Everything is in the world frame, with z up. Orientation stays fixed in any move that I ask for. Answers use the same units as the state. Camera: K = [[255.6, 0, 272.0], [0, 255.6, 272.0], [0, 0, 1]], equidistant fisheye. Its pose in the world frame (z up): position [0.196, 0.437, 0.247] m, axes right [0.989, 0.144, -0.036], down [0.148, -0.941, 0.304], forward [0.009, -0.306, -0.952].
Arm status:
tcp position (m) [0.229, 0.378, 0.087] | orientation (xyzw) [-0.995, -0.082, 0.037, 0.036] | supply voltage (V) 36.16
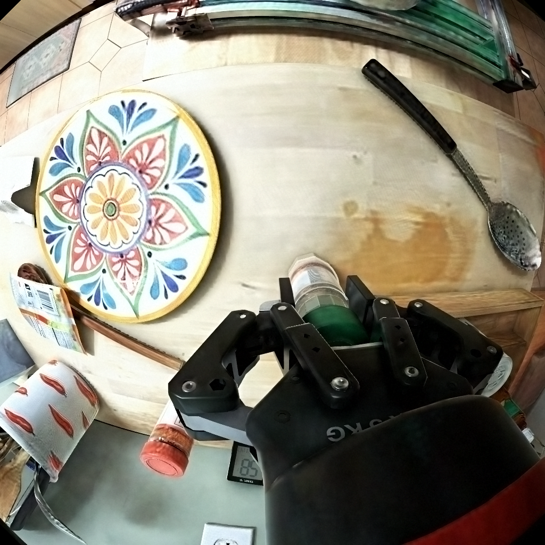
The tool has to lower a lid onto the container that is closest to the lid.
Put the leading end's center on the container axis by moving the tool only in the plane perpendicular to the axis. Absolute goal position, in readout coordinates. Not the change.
[0.230, 0.376, 0.087]

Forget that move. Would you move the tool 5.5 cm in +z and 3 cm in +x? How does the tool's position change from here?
[0.030, 0.000, 0.055]

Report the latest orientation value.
[-0.995, -0.082, 0.037, 0.036]
